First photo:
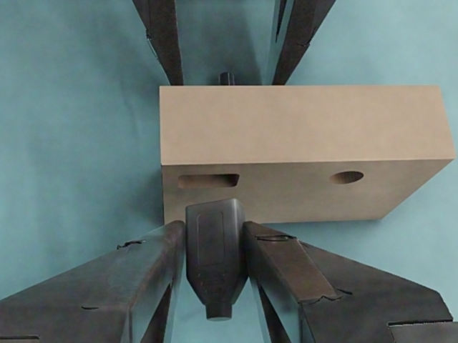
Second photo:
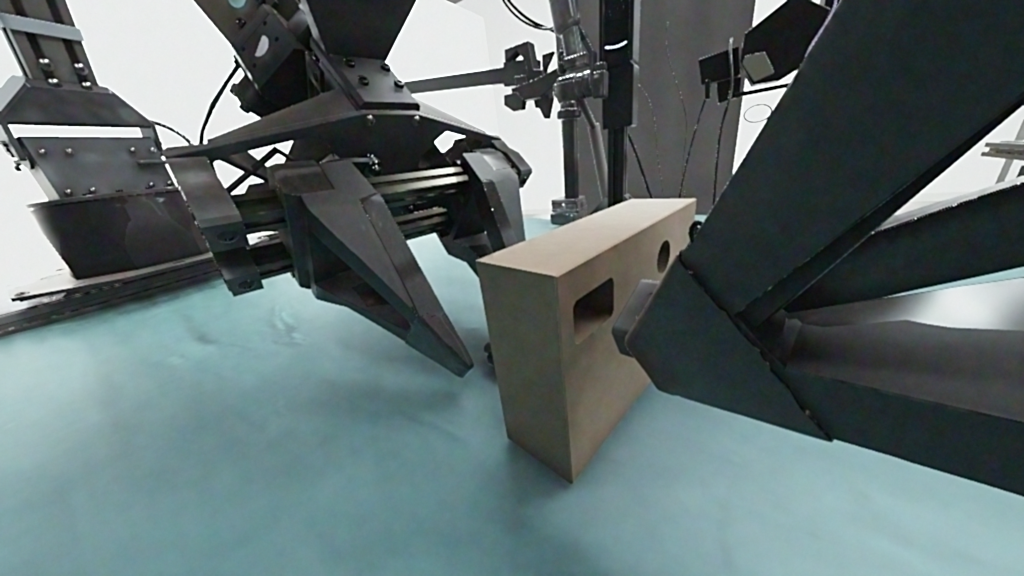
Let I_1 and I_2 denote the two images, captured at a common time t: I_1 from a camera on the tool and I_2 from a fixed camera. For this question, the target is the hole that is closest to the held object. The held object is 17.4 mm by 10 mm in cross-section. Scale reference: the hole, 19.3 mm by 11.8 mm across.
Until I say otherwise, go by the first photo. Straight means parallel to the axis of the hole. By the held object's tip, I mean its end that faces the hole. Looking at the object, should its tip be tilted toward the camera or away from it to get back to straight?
toward
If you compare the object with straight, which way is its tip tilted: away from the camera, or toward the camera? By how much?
Away from the camera, 2.6 degrees
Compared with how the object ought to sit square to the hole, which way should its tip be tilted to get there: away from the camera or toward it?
Toward it
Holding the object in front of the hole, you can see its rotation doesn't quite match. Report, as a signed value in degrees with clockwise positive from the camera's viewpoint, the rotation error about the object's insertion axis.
-24.6 degrees
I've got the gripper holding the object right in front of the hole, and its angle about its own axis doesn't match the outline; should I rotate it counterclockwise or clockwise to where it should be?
Rotate it 24.6° clockwise.
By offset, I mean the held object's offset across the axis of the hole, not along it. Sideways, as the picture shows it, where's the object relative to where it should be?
Too far right
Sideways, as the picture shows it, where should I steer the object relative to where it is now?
Further left
